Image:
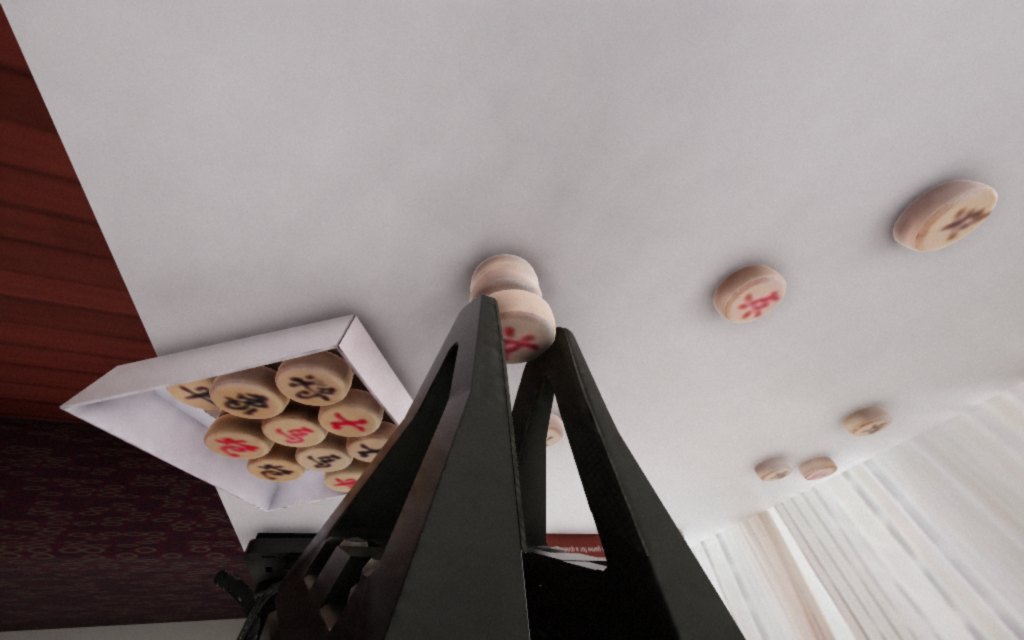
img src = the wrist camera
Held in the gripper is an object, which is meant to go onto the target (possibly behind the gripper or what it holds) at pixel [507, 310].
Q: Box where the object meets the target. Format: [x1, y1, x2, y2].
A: [420, 200, 580, 360]
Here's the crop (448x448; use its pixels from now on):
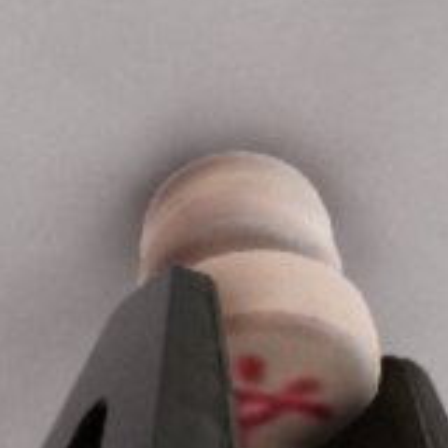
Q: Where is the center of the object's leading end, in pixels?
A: (255,328)
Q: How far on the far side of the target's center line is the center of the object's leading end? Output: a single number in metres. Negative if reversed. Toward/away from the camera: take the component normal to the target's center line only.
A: -0.0061
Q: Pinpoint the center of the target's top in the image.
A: (244,310)
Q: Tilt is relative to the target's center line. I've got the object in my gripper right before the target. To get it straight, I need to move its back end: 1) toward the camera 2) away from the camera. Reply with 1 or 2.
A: 1
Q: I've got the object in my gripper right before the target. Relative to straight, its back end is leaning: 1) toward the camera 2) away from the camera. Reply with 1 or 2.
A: 2
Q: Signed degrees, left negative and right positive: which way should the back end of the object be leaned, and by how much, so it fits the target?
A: +3°
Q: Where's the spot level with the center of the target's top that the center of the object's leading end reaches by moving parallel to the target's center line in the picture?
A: (246,271)
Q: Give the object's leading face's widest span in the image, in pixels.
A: 228
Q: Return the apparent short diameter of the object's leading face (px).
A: 155
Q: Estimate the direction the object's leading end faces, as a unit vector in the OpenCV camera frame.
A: [-0.06, -0.74, 0.67]
